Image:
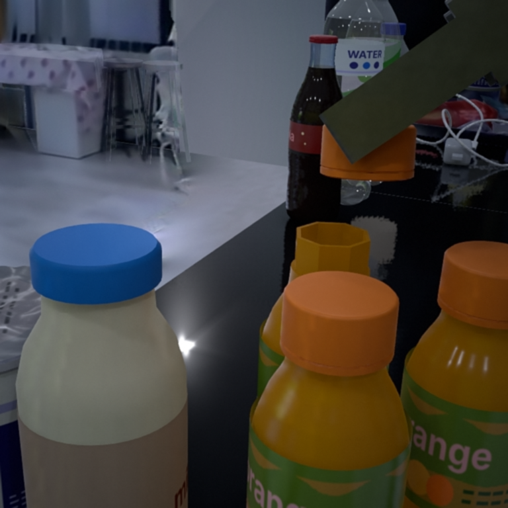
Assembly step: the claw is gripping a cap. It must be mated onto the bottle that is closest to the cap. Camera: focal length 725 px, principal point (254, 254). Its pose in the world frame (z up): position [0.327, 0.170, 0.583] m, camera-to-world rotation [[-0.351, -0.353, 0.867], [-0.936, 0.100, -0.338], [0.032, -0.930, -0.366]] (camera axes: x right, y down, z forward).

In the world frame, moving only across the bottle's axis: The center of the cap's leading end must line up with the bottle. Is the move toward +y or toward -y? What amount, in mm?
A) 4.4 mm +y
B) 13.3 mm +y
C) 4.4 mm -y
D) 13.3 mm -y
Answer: B
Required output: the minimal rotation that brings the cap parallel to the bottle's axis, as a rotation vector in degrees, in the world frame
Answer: [-3, -8, 0]
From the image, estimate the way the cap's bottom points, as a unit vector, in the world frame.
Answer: [-0.14, 0.05, -0.99]
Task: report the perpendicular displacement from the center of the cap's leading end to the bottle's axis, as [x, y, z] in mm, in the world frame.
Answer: [-3.5, 13.3, 0.0]
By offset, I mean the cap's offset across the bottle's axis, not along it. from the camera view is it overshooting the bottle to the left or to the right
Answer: to the right
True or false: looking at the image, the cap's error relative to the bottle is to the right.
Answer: True
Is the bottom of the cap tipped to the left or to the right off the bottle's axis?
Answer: Right
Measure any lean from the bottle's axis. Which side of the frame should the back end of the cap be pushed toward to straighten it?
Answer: Right
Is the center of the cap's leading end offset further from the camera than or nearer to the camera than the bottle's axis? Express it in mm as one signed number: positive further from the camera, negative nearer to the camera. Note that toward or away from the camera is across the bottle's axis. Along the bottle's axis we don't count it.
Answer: 9.5
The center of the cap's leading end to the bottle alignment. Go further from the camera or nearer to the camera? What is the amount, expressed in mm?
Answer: 9.5 mm nearer
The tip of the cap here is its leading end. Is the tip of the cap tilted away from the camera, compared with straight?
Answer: No
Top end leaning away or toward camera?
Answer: away
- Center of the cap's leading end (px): (366, 175)
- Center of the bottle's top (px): (332, 234)
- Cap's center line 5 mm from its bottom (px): (367, 161)
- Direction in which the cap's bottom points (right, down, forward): [-0.03, 0.97, 0.23]
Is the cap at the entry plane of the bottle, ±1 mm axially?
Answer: No
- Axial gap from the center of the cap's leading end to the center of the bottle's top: 19.3 mm
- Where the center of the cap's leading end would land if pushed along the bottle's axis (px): (361, 227)
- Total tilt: 8°
